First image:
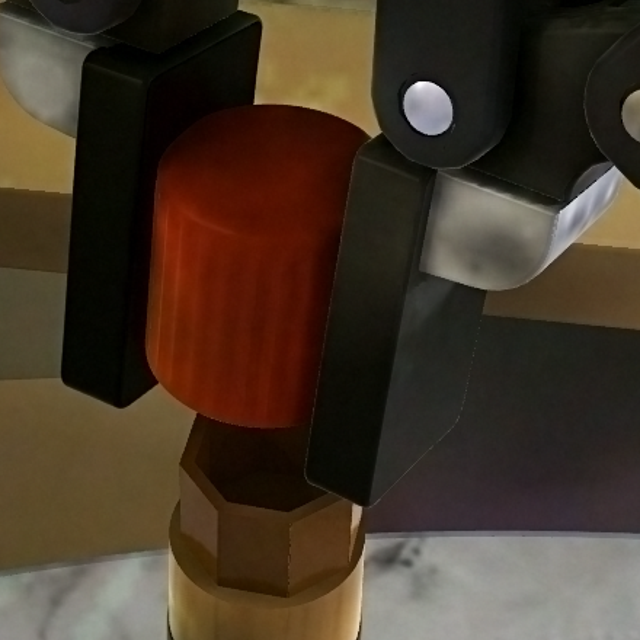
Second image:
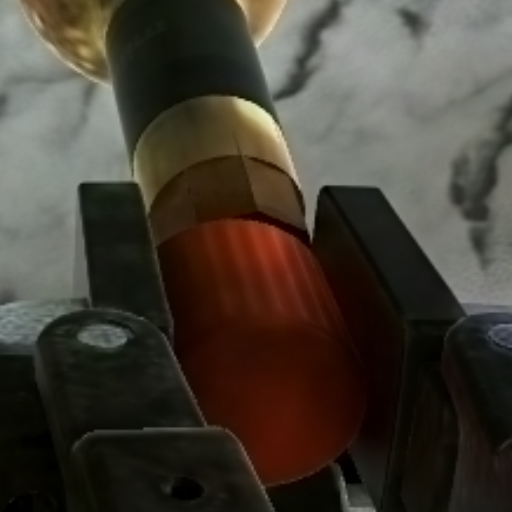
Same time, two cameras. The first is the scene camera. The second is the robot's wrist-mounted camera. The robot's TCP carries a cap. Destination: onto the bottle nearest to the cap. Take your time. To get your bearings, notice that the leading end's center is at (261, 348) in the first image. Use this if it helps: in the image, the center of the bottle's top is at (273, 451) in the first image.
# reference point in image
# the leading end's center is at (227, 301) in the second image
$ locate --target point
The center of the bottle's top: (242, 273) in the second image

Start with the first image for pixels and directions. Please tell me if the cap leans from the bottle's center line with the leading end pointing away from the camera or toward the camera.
Toward
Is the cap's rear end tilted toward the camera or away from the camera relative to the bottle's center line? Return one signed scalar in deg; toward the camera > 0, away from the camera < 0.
-4
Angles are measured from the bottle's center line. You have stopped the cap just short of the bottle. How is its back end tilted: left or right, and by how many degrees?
Right, 2°
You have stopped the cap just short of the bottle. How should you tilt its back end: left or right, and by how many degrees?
Left, 2°
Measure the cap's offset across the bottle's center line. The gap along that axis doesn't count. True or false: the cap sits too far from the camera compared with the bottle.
True
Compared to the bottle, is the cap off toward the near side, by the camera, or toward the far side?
Toward the far side, 5.0 mm.
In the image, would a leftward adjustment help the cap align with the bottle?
No
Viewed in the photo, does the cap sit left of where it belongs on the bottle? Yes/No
Yes
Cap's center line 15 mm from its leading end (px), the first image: (267, 227)
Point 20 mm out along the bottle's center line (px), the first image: (277, 307)
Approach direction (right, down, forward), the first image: [-0.08, 0.73, 0.68]
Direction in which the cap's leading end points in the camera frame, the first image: [-0.10, 0.77, 0.62]
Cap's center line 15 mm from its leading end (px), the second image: (250, 384)
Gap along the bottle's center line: 9.5 mm
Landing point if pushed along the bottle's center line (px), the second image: (214, 250)
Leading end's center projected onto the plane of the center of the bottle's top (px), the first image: (259, 414)
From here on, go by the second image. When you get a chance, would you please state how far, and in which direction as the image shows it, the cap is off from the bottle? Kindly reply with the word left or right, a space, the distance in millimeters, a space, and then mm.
left 2.5 mm
